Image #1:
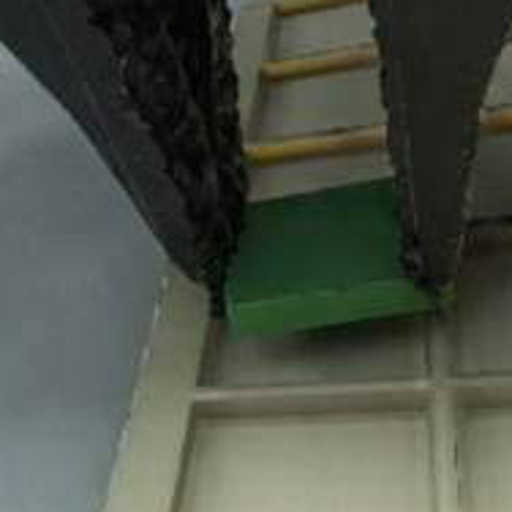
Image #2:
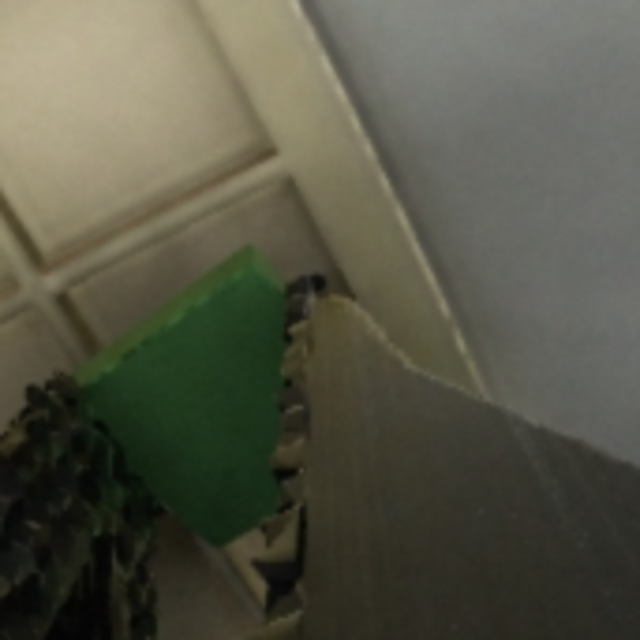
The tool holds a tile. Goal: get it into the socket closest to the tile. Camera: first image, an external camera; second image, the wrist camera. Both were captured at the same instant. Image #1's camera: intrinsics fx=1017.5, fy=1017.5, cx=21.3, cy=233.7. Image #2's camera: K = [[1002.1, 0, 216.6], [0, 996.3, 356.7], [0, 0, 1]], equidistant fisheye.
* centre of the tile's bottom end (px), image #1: [324, 267]
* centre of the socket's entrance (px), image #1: [312, 308]
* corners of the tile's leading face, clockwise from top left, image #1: [218, 237], [404, 203], [455, 305], [233, 340]
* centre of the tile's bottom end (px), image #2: [232, 396]
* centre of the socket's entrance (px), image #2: [232, 343]
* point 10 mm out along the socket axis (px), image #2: [232, 392]
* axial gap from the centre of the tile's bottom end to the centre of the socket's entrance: 0.4 cm
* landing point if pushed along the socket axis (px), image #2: [232, 378]
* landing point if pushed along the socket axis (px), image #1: [328, 289]
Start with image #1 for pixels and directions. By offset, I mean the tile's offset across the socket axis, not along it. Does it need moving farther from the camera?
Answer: No.
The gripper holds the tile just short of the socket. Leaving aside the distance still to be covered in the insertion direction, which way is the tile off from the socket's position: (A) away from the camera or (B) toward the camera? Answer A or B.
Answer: A
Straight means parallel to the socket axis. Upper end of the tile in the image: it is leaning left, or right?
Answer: right
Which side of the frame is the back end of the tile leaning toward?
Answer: Right
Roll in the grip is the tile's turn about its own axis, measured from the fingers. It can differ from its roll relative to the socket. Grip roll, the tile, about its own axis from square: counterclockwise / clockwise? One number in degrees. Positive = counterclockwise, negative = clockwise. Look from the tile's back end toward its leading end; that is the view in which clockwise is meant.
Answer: 17.9
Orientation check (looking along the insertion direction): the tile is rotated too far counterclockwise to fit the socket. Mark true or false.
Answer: True
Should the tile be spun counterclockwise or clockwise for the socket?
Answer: Clockwise
